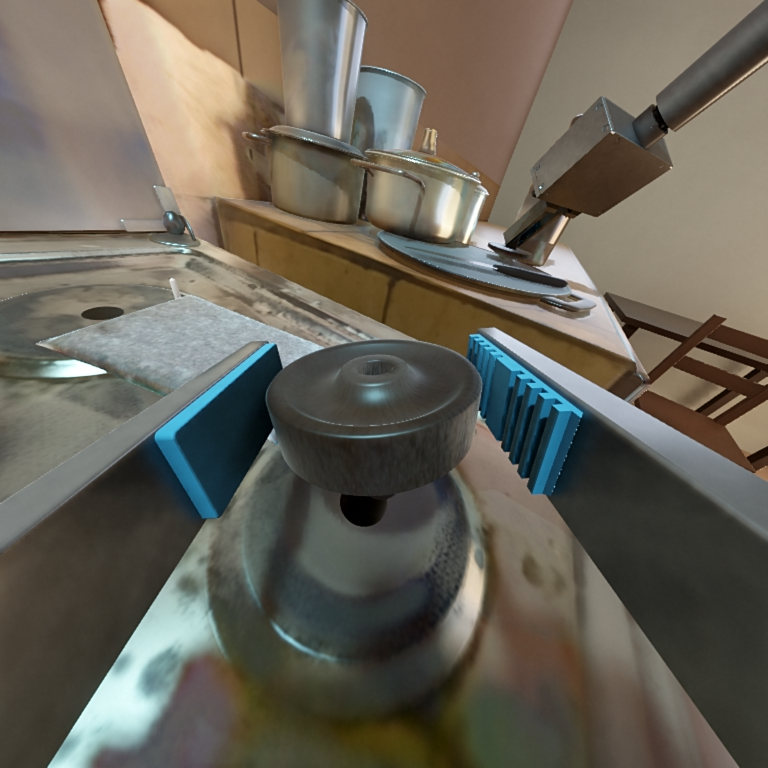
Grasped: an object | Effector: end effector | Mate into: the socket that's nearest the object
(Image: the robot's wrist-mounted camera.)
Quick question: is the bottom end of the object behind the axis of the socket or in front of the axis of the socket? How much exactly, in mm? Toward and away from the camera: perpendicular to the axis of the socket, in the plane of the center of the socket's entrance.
1.9 mm behind
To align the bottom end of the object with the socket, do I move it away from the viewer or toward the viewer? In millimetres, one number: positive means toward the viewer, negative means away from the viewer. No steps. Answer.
1.9
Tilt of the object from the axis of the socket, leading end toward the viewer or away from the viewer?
Toward
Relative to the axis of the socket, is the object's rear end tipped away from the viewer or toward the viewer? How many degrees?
6 degrees away
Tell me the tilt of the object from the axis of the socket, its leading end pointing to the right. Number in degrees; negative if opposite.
17
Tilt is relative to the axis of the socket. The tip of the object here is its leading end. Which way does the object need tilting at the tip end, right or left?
Left
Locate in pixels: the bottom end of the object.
(382, 485)
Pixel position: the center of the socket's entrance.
(363, 501)
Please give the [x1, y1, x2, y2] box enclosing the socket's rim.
[339, 478, 387, 526]
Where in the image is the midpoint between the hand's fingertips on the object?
(374, 367)
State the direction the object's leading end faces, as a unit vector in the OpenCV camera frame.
[0.05, 0.88, 0.47]
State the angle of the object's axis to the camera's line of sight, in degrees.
39
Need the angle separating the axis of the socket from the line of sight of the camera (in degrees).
26
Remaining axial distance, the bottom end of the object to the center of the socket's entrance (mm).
14.3 mm
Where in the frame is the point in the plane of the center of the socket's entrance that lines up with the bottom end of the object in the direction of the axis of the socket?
(376, 501)
